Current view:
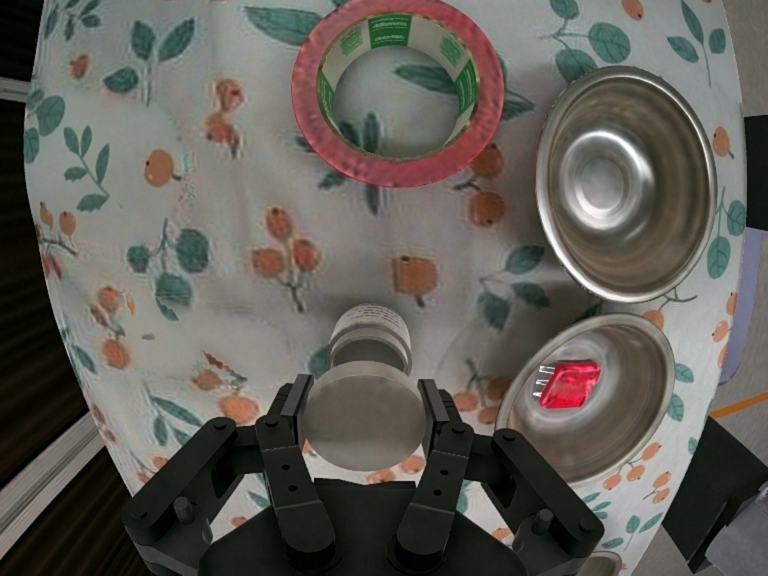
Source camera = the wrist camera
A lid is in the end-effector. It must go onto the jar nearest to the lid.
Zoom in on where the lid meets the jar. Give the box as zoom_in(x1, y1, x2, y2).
zoom_in(280, 320, 490, 530)
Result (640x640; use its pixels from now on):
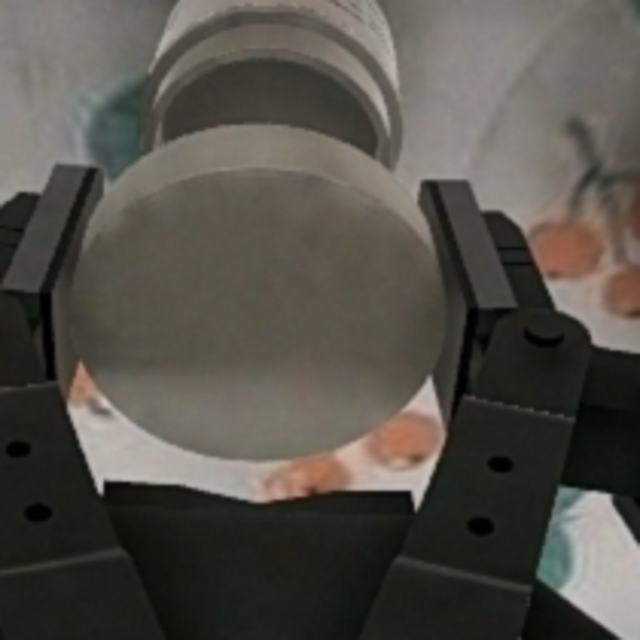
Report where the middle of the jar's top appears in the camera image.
[266, 163]
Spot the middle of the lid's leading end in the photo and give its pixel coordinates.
[258, 279]
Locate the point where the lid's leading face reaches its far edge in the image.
[244, 410]
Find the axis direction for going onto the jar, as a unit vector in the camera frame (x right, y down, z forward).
[0.01, -0.25, 0.97]
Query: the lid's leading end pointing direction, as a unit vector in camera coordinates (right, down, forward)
[-0.04, -0.28, 0.96]
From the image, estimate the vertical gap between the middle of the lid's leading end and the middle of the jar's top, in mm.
35.5 mm
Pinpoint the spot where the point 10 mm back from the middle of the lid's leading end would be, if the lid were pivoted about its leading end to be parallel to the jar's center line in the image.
[254, 319]
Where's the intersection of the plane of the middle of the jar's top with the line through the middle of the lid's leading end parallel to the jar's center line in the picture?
[270, 165]
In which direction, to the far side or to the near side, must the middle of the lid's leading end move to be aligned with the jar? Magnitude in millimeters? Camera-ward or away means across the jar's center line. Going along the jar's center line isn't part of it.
near side, 0.2 mm
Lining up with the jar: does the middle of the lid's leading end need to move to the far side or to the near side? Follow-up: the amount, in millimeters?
near side, 0.2 mm
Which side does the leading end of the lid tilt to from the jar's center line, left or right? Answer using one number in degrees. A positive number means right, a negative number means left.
-3
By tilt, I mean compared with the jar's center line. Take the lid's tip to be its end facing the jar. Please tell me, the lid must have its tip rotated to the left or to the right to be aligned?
To the right.
